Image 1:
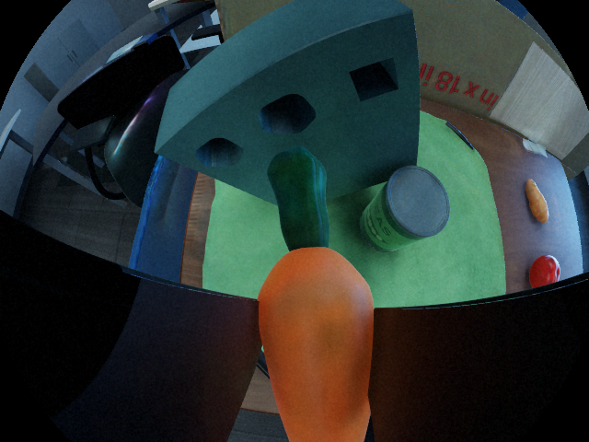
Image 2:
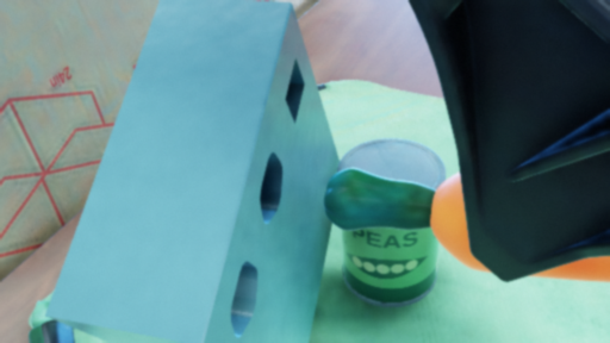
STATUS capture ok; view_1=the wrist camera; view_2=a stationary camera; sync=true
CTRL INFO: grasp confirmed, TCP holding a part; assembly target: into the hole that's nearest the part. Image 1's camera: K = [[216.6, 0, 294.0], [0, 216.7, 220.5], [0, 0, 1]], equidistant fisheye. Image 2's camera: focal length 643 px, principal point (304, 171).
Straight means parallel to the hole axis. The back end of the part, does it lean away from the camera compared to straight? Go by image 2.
No

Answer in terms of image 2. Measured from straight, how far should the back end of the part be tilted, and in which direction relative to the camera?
3°, away from the camera

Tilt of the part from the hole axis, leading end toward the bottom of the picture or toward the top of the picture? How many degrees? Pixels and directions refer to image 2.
down, 1°
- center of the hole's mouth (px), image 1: (287, 116)
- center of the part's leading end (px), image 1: (293, 155)
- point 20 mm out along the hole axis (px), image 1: (297, 162)
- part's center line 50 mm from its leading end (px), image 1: (318, 326)
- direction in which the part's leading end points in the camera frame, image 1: [-0.13, -0.94, 0.32]
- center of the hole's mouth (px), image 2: (272, 187)
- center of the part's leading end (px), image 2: (327, 196)
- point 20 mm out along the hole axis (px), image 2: (338, 195)
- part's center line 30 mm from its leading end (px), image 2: (433, 208)
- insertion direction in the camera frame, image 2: [-0.96, -0.11, 0.25]
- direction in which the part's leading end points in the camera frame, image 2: [-0.95, -0.09, 0.30]
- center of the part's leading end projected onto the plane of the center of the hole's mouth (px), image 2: (271, 189)
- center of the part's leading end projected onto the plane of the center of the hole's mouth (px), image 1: (285, 117)
